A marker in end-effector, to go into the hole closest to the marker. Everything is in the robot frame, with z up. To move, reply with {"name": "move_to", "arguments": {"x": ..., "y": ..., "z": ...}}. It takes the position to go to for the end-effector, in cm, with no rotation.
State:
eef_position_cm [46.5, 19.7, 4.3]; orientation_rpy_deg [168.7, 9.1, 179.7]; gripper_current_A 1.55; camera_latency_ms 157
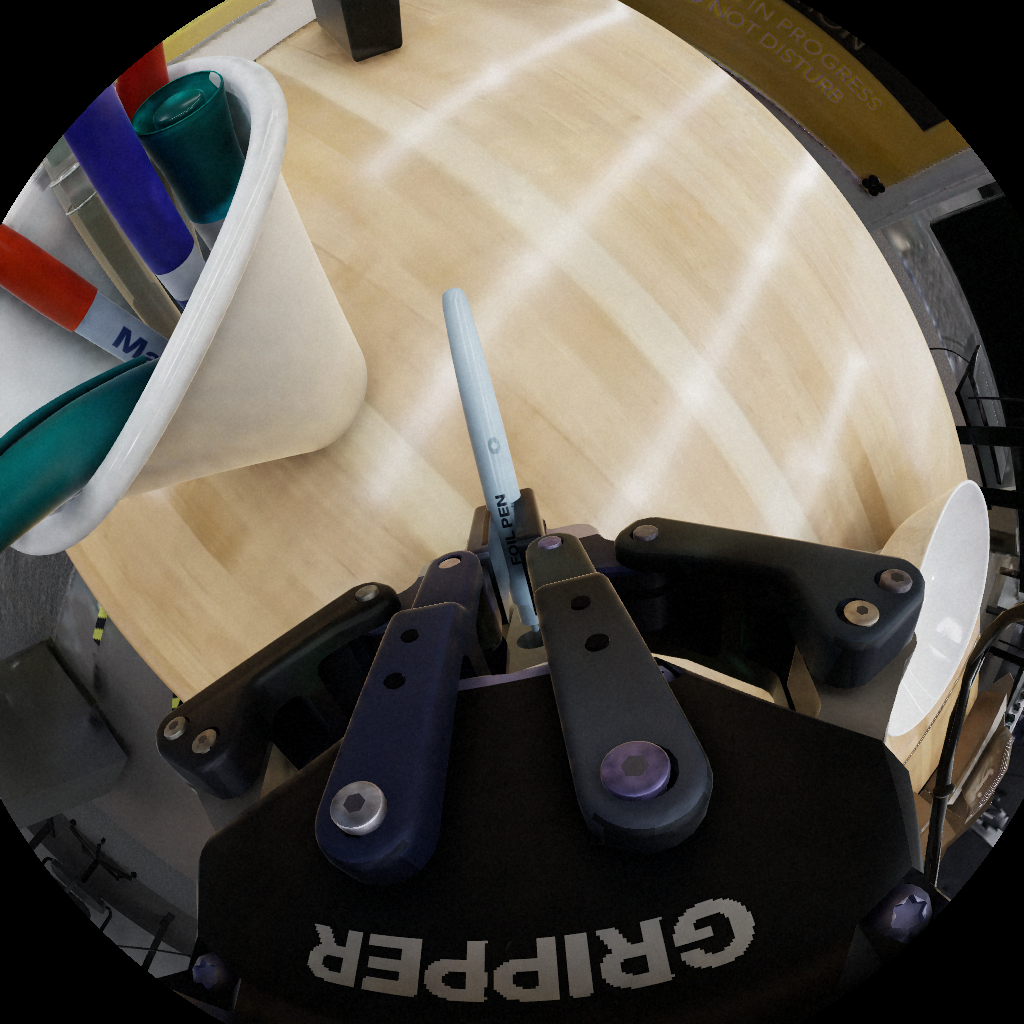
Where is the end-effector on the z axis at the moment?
4.3
